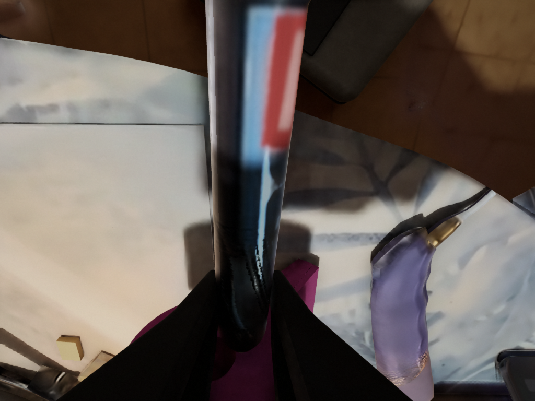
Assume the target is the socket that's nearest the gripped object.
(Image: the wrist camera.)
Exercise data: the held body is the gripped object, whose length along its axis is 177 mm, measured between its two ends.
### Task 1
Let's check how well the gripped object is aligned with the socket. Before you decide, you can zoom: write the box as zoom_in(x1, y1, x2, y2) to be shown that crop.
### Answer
zoom_in(10, 101, 310, 401)
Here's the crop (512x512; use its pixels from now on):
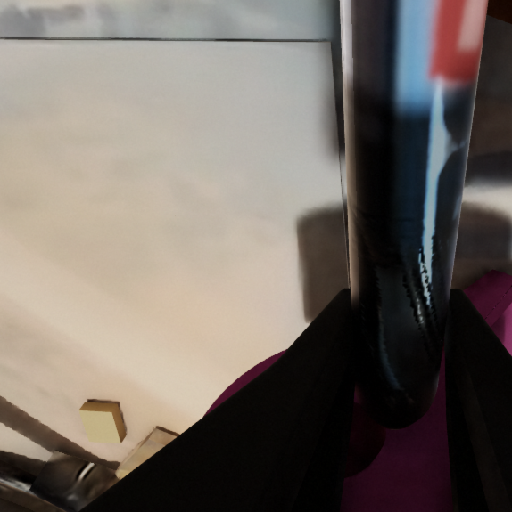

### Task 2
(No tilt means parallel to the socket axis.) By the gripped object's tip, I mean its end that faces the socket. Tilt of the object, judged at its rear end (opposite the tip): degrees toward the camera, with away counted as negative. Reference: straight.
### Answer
8°

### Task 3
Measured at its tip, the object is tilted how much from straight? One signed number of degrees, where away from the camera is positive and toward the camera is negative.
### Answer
+8°

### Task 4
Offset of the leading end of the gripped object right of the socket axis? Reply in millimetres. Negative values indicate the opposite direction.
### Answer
11.8

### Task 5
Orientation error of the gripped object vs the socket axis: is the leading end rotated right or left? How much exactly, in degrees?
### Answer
0°
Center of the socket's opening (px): [342, 437]
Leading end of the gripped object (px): [394, 398]
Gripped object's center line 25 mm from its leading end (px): [396, 322]
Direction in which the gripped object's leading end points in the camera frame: [-0.06, 0.83, 0.55]
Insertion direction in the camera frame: [-0.04, 0.90, 0.43]
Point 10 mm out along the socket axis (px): [340, 406]

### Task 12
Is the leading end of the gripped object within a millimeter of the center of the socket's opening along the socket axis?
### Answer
No
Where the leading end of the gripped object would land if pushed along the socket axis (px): [394, 436]
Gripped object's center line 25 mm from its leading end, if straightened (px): [395, 308]
